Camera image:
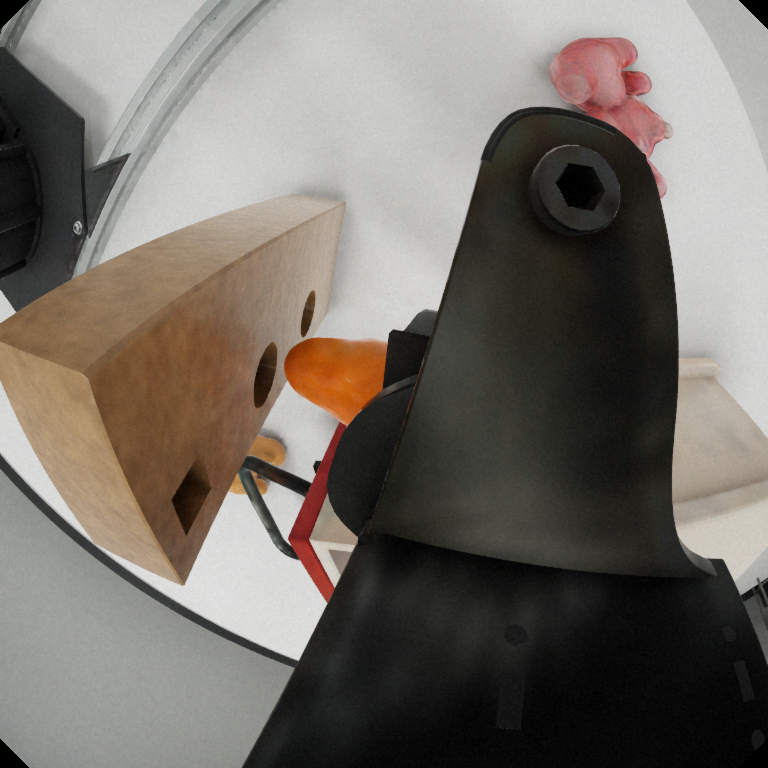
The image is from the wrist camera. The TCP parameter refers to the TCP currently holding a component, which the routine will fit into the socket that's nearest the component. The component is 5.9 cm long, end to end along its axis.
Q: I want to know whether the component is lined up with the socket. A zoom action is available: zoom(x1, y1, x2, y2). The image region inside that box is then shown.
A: zoom(230, 200, 460, 430)
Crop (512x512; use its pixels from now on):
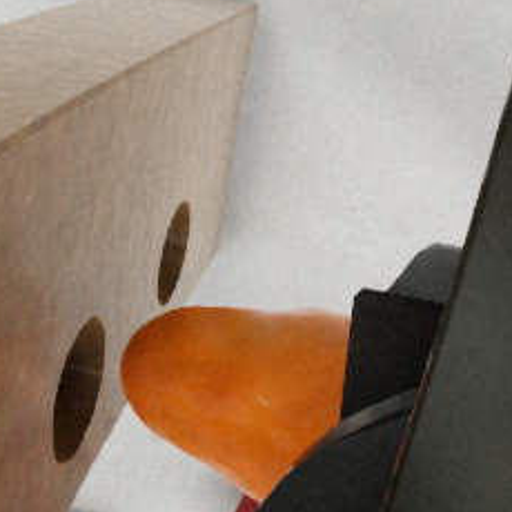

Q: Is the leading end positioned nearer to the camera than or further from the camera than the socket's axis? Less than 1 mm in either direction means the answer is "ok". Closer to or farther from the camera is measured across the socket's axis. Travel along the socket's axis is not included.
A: Nearer

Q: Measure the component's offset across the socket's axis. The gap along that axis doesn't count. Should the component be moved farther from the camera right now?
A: Yes

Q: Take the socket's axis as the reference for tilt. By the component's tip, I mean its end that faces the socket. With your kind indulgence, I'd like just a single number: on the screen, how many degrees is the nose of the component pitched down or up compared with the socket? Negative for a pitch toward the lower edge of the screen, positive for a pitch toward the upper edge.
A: +5°

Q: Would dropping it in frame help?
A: Yes

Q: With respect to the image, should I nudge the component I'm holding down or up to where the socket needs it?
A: down

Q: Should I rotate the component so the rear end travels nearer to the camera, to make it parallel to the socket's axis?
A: No

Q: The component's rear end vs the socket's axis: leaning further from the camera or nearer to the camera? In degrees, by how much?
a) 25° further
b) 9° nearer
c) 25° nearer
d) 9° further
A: b
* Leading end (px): [126, 354]
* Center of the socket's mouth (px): [79, 390]
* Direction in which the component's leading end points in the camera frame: [-0.94, -0.31, 0.12]
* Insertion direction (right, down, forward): [-0.97, -0.23, -0.03]
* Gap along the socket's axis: 0.0064 m
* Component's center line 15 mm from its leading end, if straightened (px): [247, 382]
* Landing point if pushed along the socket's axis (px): [77, 343]
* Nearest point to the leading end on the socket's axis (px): [126, 401]
